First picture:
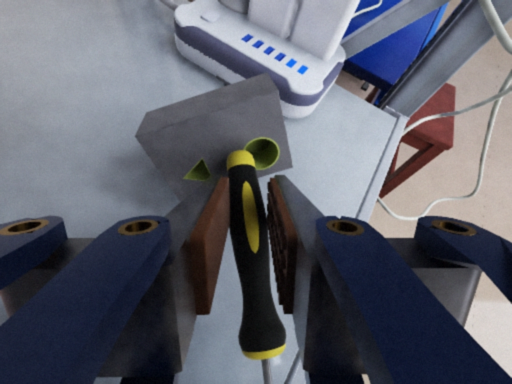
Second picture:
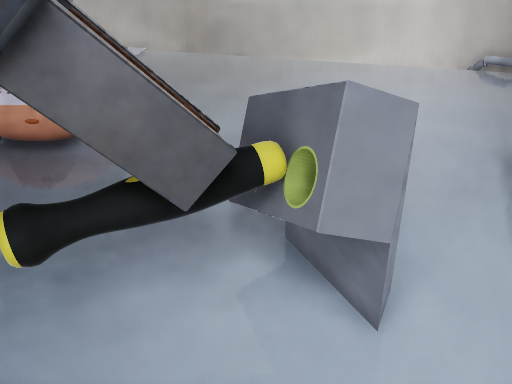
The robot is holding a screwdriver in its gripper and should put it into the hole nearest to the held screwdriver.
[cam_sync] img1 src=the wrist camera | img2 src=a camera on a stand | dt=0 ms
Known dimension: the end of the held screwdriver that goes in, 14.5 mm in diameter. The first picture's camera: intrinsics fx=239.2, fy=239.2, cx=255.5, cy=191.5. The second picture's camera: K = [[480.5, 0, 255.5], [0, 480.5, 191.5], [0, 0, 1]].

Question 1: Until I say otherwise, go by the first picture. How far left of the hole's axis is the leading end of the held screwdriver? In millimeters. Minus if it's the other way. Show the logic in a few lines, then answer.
Leading end at (239, 153), hole at (261, 154)
Gap along the axis ≈ 1.7 mm
Pushed straight in, it lands at (239, 152)
Its miss has a component of 20.8 px left
Scale that way ≈ 2.0 px/mm
Offset = 20.8 / 2.0 = 10.4 mm
So: +10.4

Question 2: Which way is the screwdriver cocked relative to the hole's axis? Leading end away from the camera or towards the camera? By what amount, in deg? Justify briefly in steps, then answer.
If it were straight, the screwdriver would be seen about 32° from end-on
It's seen about 60° from end-on
Its back end leans 60 - 32 = 28° away from the camera, so its leading end points towards the camera
So: towards, 28°

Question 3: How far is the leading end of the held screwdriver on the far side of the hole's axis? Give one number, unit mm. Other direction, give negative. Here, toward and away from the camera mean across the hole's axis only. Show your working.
The first picture: leading end at (239, 153), hole at (261, 154)
The second picture: leading end at (282, 157), hole at (299, 177)
Let g be the gap along the axis, d the offset away from the first picture's camera, and s the offset to the right in the first picture
s ≈ -10.4 mm
In the first picture it looks -3.3 mm out along the axis: 0.55 g + 0.83 d + 0.06 s = -3.3
In the second picture it looks 6.6 mm out along the axis: 0.86 g + 0.03 d - 0.51 s = 6.6
Solving: g = 1.7 mm, d = -4.3 mm
So: -4.3
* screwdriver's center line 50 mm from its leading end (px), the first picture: (252, 258)
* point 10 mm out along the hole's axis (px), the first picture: (264, 165)
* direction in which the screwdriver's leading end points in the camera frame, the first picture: [-0.13, -0.93, 0.35]
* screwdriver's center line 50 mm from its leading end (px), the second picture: (128, 204)
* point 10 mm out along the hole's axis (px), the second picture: (270, 171)
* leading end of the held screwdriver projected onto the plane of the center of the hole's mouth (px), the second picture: (287, 158)

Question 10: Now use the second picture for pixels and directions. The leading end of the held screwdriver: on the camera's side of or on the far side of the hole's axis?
far side

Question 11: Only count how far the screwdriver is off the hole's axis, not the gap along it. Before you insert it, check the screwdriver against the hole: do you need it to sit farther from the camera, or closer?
Closer
